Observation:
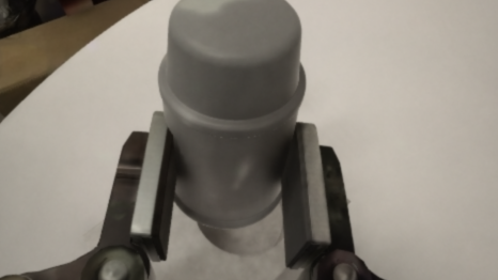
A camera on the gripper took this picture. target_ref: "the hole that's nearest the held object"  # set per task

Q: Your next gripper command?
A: Tilt the held object's top 10.3 degrees toward the bottom of the picture, pivoting on its lower end. Shift the held object 9.4 mm to the right. Then push it straight in.
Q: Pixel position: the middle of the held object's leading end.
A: (227, 172)
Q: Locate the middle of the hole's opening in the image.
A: (244, 200)
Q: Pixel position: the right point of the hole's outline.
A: (295, 201)
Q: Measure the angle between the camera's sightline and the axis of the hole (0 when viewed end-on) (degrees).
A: 14.9
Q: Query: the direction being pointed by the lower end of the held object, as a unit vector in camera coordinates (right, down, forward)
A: [-0.07, 0.59, 0.81]
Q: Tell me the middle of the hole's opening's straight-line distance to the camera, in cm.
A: 16.4 cm
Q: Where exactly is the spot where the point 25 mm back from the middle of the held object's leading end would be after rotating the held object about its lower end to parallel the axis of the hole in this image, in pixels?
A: (228, 146)
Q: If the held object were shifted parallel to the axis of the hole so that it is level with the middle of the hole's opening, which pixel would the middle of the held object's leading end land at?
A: (225, 199)
